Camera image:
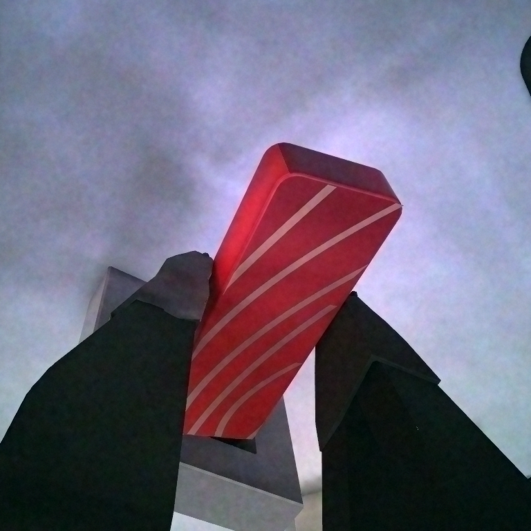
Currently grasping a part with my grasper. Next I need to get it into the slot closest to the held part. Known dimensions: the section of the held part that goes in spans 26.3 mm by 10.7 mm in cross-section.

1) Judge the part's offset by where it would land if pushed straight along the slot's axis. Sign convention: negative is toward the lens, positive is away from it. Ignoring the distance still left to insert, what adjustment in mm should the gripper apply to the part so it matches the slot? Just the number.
14.2
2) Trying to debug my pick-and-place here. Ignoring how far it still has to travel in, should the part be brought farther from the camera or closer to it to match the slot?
Farther
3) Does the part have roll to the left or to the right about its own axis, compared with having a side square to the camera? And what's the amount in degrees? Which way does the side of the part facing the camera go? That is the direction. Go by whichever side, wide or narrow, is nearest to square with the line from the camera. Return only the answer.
right, 31°
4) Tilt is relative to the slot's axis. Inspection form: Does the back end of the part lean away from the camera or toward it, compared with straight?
The back end leans 12° toward the camera.
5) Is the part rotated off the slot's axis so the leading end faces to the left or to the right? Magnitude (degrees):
right, 4°
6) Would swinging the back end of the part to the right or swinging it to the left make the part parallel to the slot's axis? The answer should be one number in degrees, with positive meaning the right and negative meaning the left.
4
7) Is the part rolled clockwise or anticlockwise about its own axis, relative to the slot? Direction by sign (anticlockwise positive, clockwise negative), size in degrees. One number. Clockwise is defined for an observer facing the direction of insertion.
10
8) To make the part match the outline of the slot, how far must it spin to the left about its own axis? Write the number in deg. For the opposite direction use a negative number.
10
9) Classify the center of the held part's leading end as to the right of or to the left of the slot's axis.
left
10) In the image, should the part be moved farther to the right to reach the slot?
Yes
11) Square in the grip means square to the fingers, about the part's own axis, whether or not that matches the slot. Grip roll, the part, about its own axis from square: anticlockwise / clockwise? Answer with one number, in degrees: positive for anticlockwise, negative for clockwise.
11
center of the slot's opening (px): (210, 421)
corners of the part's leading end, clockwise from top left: (151, 396), (244, 406), (251, 441), (154, 433)
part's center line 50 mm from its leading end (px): (285, 271)
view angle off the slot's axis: 54°
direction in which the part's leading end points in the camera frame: [-0.40, 0.73, 0.55]
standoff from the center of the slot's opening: 9.3 mm
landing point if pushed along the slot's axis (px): (184, 444)
